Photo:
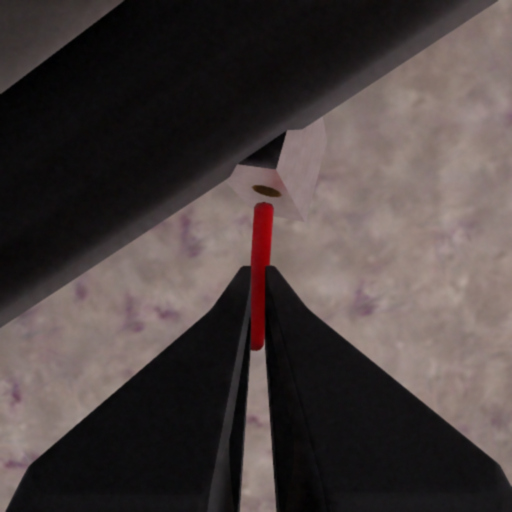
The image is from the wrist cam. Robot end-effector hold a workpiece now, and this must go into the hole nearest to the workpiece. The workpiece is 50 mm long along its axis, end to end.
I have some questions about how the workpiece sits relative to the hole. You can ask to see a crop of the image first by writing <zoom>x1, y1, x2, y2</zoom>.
<zoom>190, 160, 340, 310</zoom>
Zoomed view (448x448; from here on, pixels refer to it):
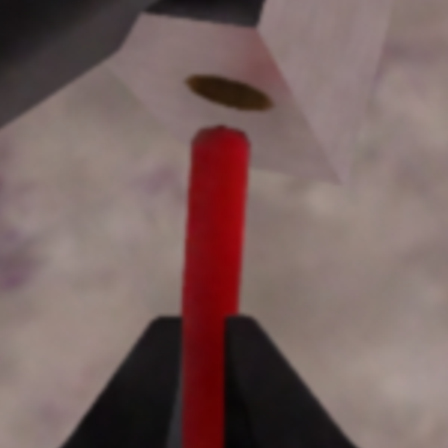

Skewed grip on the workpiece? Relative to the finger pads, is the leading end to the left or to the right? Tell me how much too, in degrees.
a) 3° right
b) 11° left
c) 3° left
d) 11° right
a

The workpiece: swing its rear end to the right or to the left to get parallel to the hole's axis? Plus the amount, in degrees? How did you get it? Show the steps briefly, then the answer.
Leading end at (222, 125)
30 mm back along its center line: (203, 398)
If it were straight, that would be at (145, 399)
The difference has a component of 58.6 px to the right
At about 9.34 px/mm, that's 58.6 / 9.34 = 6.3 mm
Its rear end leans asin(6.3 / 30) = 12° that way, so its leading end points to the left
=> 12° left

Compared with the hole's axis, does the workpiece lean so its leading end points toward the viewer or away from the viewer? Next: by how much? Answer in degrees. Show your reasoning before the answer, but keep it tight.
If it were straight, the workpiece would be seen about 74° from end-on
It's seen about 89° from end-on
Its rear end leans 89 - 74 = 15° away from the viewer, so its leading end points toward the viewer
=> 15° toward

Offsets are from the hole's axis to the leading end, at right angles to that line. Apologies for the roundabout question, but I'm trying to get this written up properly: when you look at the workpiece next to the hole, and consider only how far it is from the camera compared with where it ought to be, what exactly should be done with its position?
Move it closer to the camera

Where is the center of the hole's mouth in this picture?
(229, 93)

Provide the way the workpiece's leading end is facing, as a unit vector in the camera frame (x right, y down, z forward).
[0.06, -0.99, -0.15]

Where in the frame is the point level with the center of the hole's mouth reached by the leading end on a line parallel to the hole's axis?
(228, 102)
